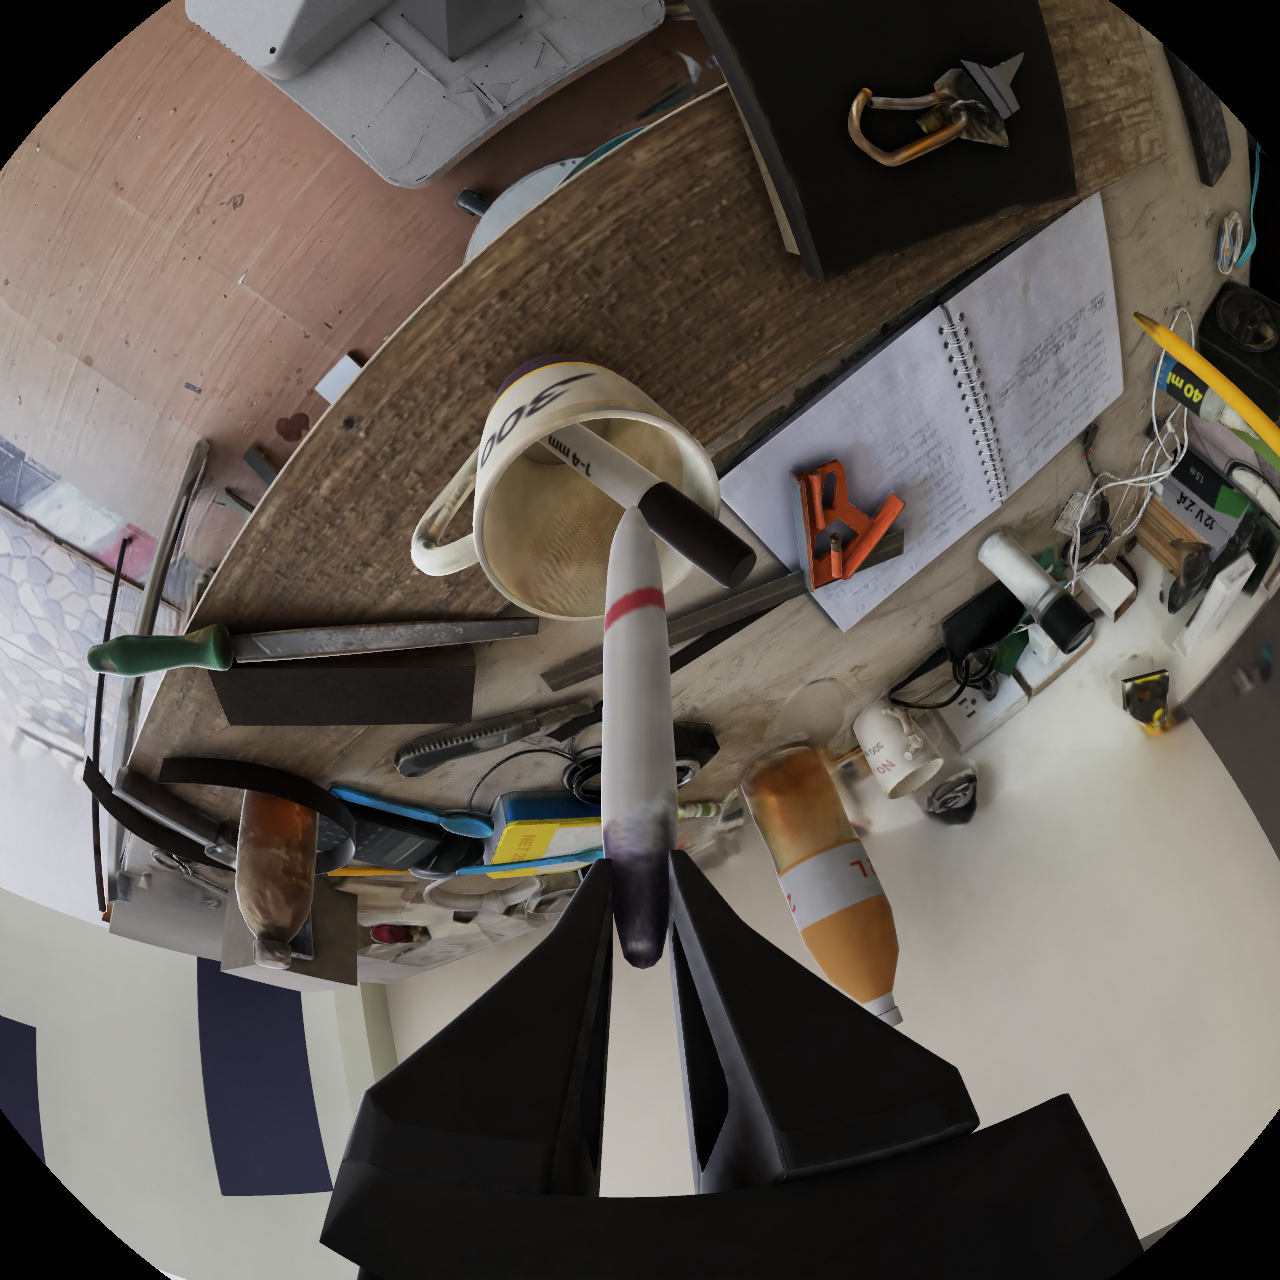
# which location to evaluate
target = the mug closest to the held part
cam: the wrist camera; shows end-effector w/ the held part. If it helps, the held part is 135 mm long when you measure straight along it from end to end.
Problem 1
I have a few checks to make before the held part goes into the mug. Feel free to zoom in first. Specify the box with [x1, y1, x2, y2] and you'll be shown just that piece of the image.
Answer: [420, 280, 870, 730]
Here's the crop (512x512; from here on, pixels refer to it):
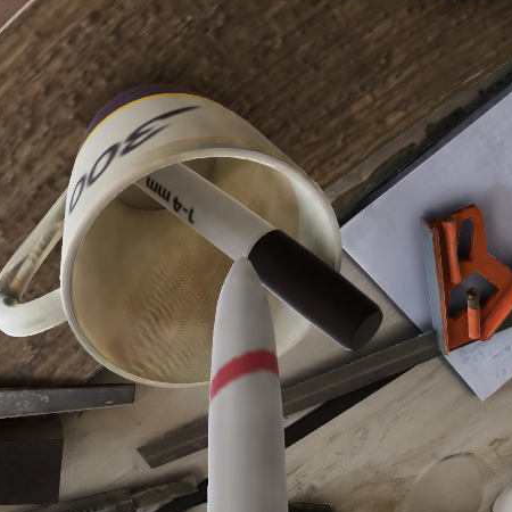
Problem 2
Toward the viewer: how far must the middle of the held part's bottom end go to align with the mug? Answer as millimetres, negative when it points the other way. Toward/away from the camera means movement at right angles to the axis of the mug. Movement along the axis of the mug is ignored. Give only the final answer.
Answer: -2.9
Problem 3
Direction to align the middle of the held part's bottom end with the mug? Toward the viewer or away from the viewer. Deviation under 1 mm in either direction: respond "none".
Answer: away
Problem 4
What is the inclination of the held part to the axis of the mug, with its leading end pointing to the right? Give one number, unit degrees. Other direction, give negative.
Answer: 17
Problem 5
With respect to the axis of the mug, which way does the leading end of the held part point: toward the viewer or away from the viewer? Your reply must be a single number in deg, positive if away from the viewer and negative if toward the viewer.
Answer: -1
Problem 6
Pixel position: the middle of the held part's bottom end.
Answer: [242, 258]
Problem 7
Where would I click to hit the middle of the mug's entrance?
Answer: [205, 281]
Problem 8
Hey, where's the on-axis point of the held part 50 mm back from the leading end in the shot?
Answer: [245, 395]
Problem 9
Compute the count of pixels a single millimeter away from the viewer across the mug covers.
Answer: 2.7
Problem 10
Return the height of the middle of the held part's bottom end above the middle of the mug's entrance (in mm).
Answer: 1.4 mm
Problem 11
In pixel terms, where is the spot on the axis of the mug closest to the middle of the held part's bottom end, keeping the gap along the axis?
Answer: [207, 283]
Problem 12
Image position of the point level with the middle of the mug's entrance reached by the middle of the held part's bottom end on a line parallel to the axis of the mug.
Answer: [241, 255]
